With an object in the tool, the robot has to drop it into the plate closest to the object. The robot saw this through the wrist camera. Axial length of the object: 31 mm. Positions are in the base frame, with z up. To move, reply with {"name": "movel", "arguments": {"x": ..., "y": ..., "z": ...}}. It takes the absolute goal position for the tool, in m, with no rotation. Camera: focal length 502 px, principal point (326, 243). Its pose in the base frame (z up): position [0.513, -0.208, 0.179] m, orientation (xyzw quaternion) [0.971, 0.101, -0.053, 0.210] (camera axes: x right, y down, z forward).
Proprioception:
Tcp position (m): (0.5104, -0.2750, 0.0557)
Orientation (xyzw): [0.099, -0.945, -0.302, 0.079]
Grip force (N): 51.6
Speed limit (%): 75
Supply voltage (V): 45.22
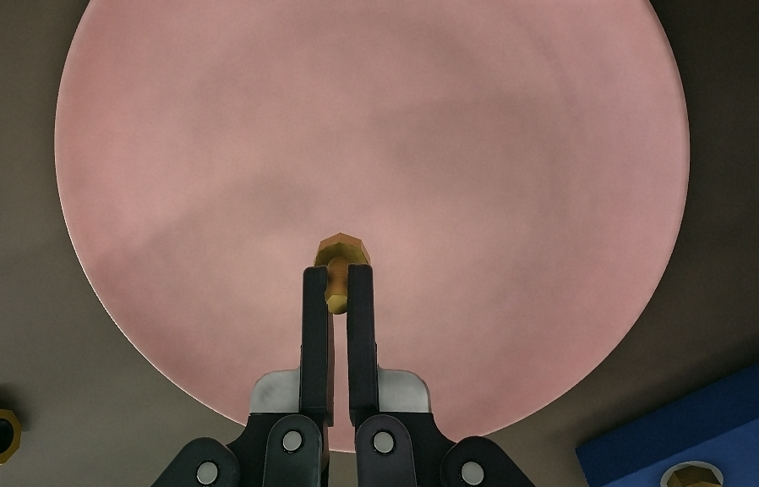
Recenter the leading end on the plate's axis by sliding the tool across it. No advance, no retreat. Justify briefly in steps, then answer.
Now at (0.5104, -0.2750, 0.0557)
Move by (-0.0010, 0.0081, 0.0000)
x: 0.5104 - 0.0010 = 0.5094
y: -0.2750 + 0.0081 = -0.2669
z: 0.0557 + 0.0000 = 0.0557
So: {"name": "movel", "arguments": {"x": 0.5094, "y": -0.2669, "z": 0.0557}}
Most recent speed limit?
75%
